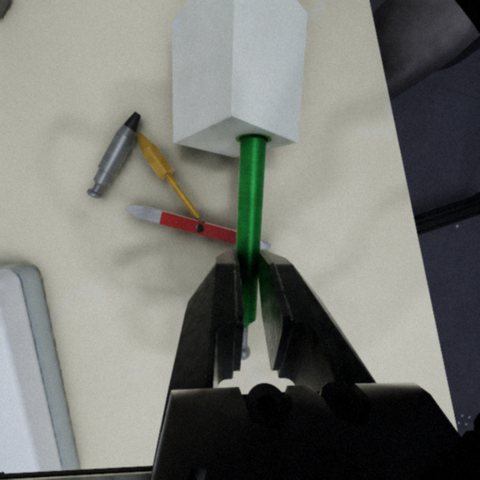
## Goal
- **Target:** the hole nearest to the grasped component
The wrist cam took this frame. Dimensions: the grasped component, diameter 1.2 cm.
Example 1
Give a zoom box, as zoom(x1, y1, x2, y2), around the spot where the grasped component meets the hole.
zoom(200, 110, 320, 230)
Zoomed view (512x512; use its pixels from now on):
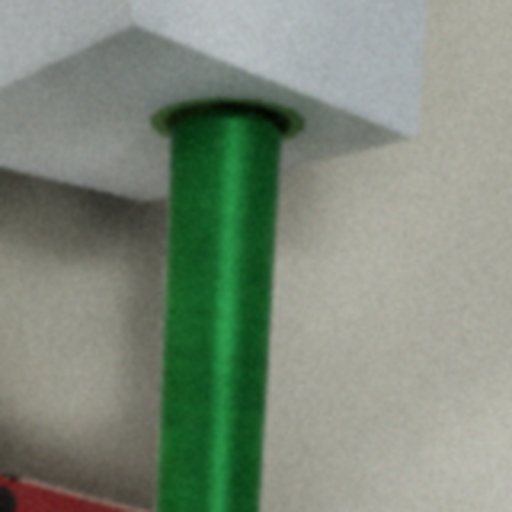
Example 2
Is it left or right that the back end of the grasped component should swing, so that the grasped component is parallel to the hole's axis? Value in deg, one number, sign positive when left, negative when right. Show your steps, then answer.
Leading end at (226, 126)
30 mm back along its center line: (212, 408)
If it were straight, that would be at (214, 408)
The difference has a component of 1.9 px left
At about 8.89 px/mm, that's 1.9 / 8.89 = 0.2 mm
Its back end leans asin(0.2 / 30) = 0° that way
Answer: 0
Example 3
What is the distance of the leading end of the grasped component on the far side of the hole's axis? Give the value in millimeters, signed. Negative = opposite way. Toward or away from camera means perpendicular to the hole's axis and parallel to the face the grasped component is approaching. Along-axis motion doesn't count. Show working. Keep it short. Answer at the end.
Leading end at (226, 126), hole at (227, 124)
Gap along the axis ≈ 1.0 mm
Pushed straight in, it lands at (226, 116)
Its miss has a component of 7.8 px toward the camera
Scale that way ≈ 3.01 px/mm
Offset = 7.8 / 3.01 = 2.6 mm
Answer: -2.6
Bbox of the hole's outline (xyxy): [164, 102, 291, 144]
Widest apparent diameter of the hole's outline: 127 px
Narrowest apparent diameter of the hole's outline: 41 px
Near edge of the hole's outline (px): (228, 102)
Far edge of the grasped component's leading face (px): (225, 144)
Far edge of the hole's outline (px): (226, 144)
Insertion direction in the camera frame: [0.04, -0.99, -0.15]
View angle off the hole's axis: 73 deg
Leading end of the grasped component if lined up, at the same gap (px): (226, 134)
